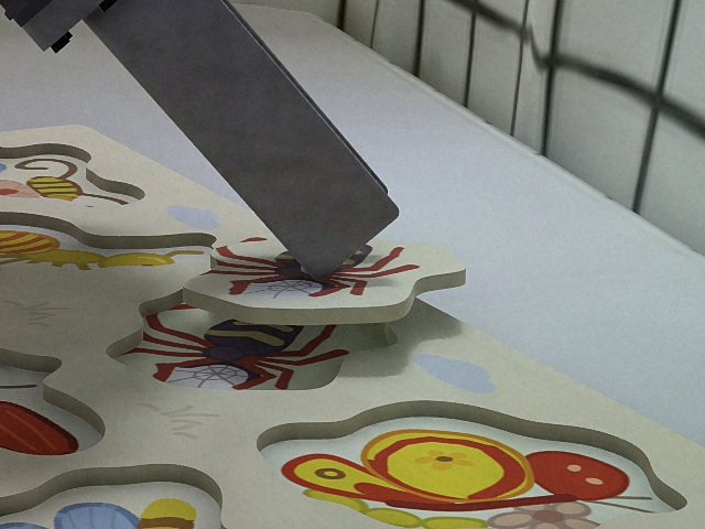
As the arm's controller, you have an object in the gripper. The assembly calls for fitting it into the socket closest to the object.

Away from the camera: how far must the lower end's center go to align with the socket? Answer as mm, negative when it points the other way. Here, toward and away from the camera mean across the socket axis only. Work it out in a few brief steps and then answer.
Lower end at (318, 281), socket at (249, 333)
Gap along the axis ≈ 8.9 mm
Pushed straight in, it lands at (316, 320)
Its miss has a component of 15.3 px further from the camera
Scale that way ≈ 1.61 px/mm
Offset = 15.3 / 1.61 = 9.5 mm
Answer: -9.5

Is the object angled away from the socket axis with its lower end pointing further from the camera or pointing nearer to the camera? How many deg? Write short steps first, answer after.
If it were straight, the object would be seen about 71° from end-on
It's seen about 74° from end-on
Its top leans 74 - 71 = 3° further from the camera, so its lower end points nearer to the camera
Answer: 3° nearer

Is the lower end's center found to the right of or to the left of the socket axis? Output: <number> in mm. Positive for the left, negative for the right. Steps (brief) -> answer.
Lower end at (318, 281), socket at (249, 333)
Gap along the axis ≈ 8.9 mm
Pushed straight in, it lands at (316, 320)
Its miss has a component of 67.1 px to the right
Scale that way ≈ 4.63 px/mm
Offset = 67.1 / 4.63 = 14.5 mm
Answer: -14.5

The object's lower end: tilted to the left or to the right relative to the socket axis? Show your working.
Lower end at (318, 281)
10 mm back along its center line: (318, 237)
If it were straight, that would be at (320, 238)
The difference has a component of 2.2 px to the left
At about 4.64 px/mm, that's 2.2 / 4.64 = 0.5 mm
Its top leans asin(0.5 / 10) = 3° that way, so its lower end points to the right
Answer: right

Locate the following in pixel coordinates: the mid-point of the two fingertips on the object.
(351, 232)
